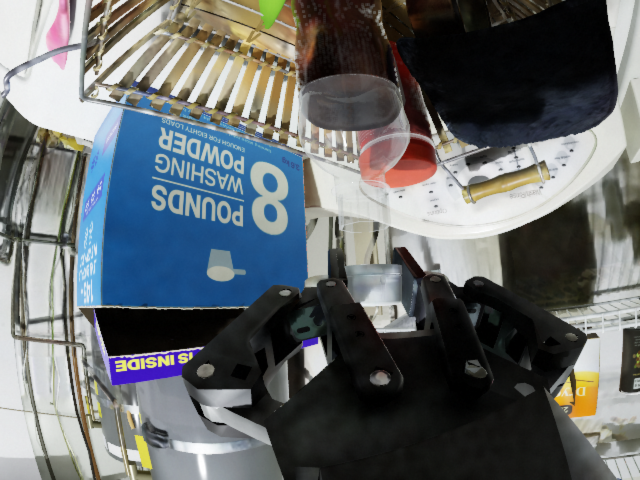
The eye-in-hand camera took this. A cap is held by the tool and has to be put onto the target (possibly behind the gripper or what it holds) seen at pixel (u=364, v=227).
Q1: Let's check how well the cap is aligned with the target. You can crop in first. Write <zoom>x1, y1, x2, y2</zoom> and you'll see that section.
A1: <zoom>290, 170, 430, 310</zoom>
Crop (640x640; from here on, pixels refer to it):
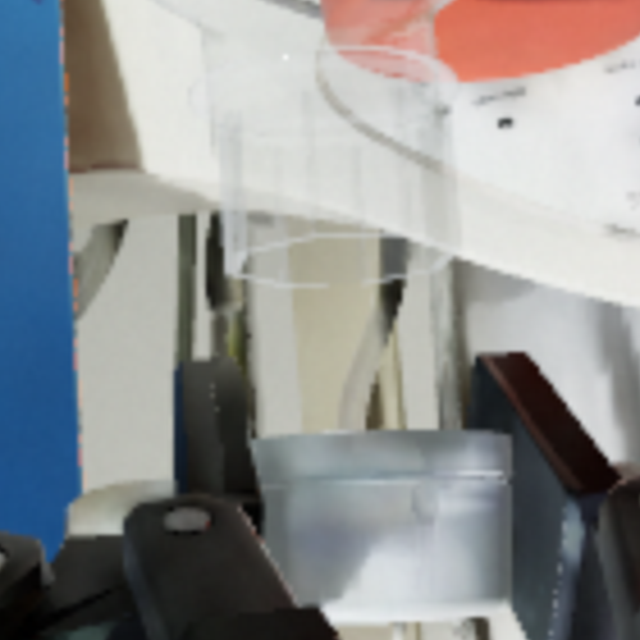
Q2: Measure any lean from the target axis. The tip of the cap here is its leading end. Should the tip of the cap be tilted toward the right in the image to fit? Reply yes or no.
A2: no
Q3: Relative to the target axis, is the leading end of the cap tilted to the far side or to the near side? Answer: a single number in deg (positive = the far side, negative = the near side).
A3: -1
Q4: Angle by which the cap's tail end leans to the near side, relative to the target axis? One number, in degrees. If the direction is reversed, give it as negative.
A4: -1
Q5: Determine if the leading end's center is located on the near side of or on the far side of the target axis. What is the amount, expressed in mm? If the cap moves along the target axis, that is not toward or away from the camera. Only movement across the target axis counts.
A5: Unclear from this view: probably between 1.0 mm to the far side and 11.0 mm to the far side. A closer look or another angle would help.
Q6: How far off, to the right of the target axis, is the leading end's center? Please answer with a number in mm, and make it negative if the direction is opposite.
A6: 2.3
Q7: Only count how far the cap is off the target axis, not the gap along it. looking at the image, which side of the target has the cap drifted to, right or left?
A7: right
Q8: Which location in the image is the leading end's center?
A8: (372, 441)
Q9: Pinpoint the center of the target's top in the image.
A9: (340, 261)
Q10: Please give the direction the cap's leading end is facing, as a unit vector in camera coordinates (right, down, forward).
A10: [-0.01, -0.99, 0.17]
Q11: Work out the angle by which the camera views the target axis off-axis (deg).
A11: 77 degrees
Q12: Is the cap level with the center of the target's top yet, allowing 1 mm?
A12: no
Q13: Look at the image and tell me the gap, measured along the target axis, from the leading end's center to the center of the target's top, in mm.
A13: 19.1 mm
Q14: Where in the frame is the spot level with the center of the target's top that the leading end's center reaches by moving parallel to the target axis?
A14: (362, 273)
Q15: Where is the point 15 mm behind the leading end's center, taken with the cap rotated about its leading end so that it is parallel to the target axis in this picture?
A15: (379, 576)
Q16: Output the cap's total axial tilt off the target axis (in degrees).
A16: 2 degrees
